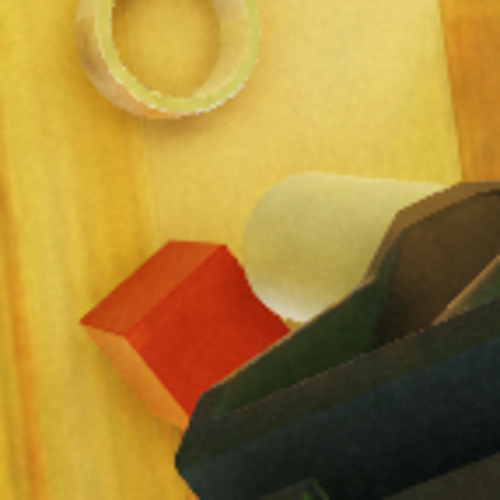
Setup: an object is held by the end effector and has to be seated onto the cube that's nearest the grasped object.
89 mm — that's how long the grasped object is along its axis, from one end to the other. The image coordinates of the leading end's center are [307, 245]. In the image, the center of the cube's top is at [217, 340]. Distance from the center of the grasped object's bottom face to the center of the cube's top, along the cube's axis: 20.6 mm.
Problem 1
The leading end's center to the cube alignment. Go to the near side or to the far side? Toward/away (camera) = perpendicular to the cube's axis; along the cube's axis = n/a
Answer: Near side
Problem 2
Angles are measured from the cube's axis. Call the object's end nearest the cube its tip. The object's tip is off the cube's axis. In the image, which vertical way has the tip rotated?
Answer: Up
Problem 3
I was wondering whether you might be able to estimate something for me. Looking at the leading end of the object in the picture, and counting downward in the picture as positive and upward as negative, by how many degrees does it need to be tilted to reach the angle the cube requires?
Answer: +4°
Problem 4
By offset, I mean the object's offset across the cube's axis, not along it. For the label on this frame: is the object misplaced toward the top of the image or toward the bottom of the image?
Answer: Top
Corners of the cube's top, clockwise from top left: [123, 336], [226, 241], [302, 343], [208, 442]
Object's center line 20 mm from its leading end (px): [357, 255]
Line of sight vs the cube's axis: 25 degrees
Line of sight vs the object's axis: 28 degrees
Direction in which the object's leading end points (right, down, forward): [-0.53, 0.04, 0.85]
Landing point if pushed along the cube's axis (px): [260, 242]
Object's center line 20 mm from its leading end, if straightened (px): [359, 248]
